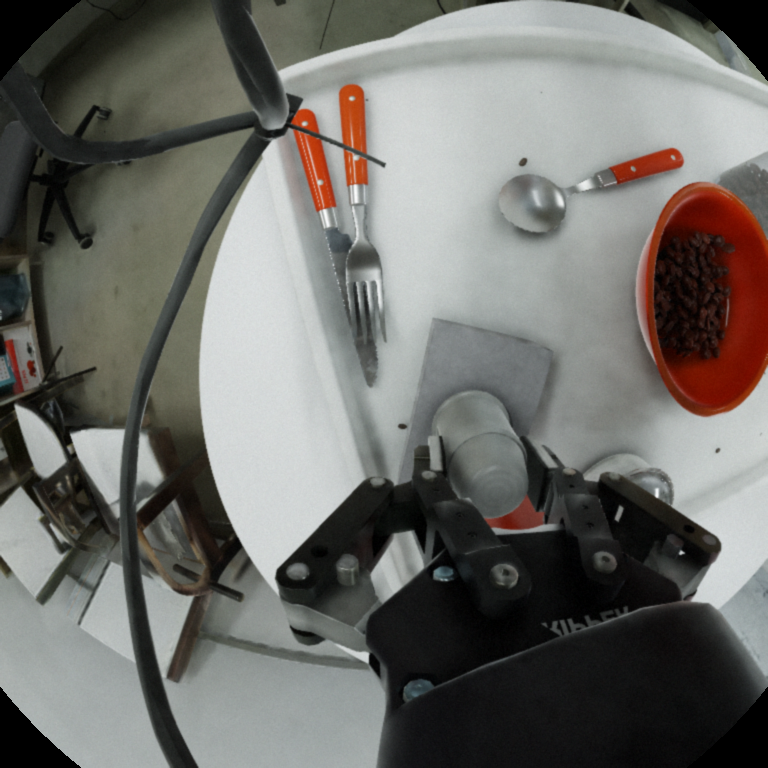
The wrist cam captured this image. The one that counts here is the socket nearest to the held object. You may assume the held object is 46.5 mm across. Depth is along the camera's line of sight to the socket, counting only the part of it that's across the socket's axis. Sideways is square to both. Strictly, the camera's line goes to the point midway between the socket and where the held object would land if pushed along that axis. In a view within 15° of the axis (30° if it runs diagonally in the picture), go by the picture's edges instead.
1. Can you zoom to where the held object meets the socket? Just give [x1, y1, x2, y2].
[390, 350, 590, 550]
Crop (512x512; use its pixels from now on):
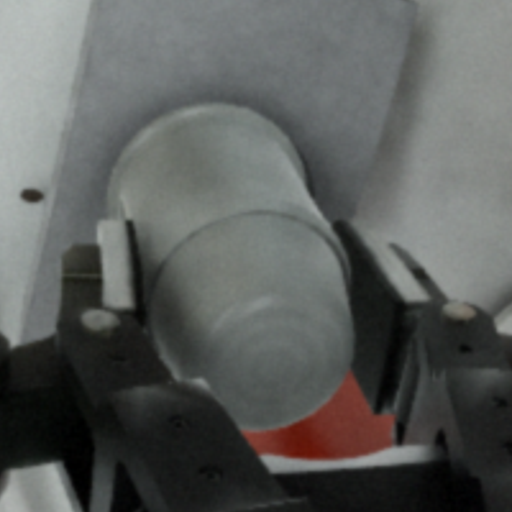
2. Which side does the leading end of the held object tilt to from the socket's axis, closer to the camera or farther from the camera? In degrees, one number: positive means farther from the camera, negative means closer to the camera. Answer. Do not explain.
0
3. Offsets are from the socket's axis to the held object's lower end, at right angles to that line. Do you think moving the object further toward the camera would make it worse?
Yes
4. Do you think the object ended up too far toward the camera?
Yes
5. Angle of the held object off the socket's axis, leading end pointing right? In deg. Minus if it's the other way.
-2
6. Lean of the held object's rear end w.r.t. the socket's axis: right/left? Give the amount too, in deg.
2° right
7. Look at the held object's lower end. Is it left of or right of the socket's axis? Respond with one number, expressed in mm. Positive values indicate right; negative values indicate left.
-1.2
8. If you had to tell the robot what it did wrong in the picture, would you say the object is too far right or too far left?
I'd say it's too far left.
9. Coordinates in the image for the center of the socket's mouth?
[215, 207]
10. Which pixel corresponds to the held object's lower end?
[207, 198]
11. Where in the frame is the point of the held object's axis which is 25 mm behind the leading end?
[225, 244]
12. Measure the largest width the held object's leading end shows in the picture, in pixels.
200
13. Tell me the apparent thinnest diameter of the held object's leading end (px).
182
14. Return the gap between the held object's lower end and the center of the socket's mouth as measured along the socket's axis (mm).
3.2
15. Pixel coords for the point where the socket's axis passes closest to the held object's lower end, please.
[217, 213]
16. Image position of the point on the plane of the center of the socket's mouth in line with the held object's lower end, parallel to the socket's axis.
[205, 193]
